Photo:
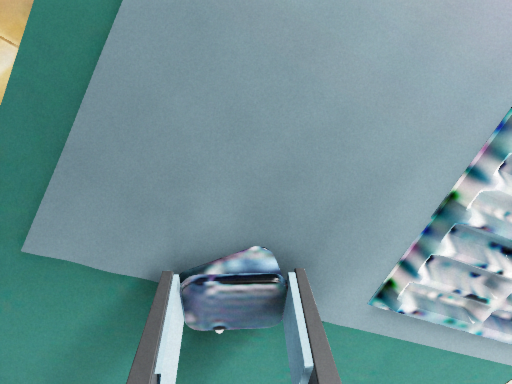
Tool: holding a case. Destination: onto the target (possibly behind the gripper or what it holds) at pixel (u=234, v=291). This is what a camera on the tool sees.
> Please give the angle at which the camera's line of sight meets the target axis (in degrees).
43.5
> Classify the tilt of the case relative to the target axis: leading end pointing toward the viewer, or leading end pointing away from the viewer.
toward
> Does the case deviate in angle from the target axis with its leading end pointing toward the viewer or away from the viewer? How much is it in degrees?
10.4° toward
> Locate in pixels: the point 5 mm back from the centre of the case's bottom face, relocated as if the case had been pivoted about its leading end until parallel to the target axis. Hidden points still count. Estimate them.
[234, 307]
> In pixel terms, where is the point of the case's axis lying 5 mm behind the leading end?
[234, 308]
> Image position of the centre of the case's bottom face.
[234, 298]
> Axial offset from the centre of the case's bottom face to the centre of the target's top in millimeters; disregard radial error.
4 mm
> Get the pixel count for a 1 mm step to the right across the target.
2.2
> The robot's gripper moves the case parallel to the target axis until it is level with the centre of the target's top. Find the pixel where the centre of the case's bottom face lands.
[234, 292]
